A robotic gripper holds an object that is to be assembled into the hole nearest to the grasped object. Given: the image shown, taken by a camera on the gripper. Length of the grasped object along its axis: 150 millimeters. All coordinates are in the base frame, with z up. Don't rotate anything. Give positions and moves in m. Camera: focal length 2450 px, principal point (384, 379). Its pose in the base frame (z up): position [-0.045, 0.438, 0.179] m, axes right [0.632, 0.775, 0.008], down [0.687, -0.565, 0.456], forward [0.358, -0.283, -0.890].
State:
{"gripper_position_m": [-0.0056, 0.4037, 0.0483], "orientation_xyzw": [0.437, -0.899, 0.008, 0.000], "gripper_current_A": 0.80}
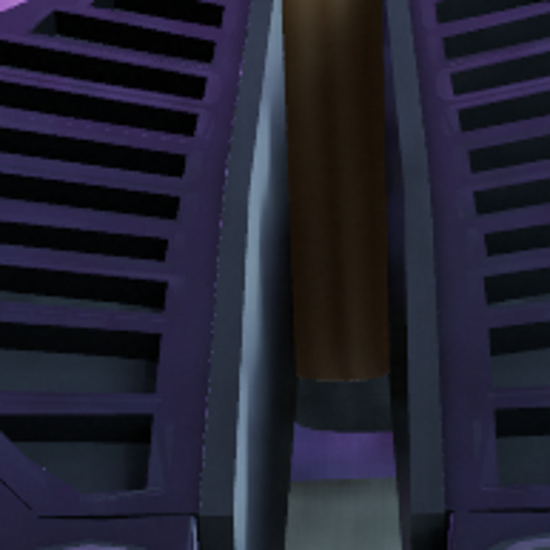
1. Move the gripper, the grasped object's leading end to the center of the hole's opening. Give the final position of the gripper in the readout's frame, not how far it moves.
[-0.0022, 0.4032, 0.0465]
